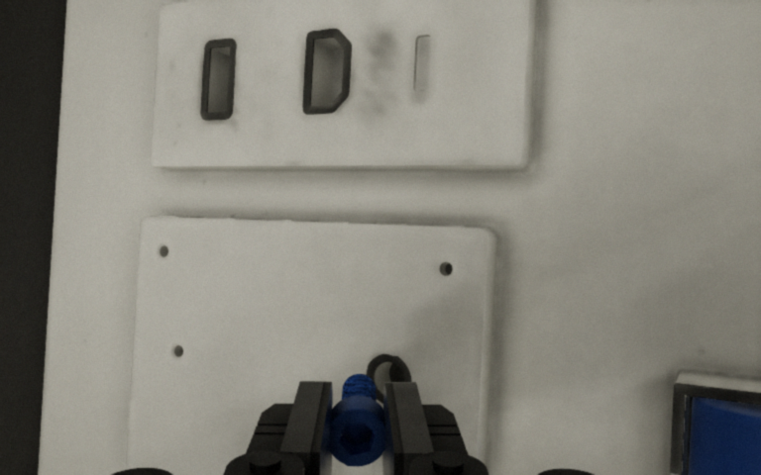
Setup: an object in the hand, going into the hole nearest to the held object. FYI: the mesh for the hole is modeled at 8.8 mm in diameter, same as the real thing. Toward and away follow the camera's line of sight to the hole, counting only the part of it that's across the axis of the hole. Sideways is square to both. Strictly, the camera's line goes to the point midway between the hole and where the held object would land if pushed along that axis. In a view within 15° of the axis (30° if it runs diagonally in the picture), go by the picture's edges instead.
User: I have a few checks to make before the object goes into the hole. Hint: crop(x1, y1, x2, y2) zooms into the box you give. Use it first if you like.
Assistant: crop(240, 285, 430, 475)
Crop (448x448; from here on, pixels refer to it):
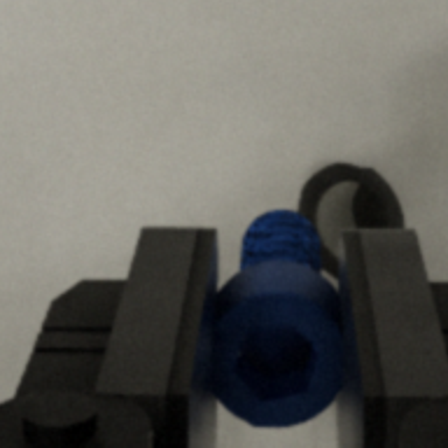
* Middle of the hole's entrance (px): (349, 222)
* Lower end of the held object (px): (281, 245)
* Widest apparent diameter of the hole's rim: 83 px
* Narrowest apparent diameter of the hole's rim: 73 px
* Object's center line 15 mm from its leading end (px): (280, 301)
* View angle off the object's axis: 20.3°
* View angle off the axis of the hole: 26.5°
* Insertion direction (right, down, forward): [0.44, 0.04, 0.90]
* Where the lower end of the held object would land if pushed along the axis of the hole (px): (320, 232)

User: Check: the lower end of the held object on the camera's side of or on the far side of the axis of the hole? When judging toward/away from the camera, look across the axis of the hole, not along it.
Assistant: Far side

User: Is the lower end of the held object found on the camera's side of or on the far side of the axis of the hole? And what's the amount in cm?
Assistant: 0.37 cm to the far side

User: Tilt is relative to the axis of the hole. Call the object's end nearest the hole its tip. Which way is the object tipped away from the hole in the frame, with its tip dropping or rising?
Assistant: rising

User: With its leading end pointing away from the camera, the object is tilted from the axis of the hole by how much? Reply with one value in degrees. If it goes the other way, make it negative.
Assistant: 22.5

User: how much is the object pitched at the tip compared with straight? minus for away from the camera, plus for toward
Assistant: -22.5°
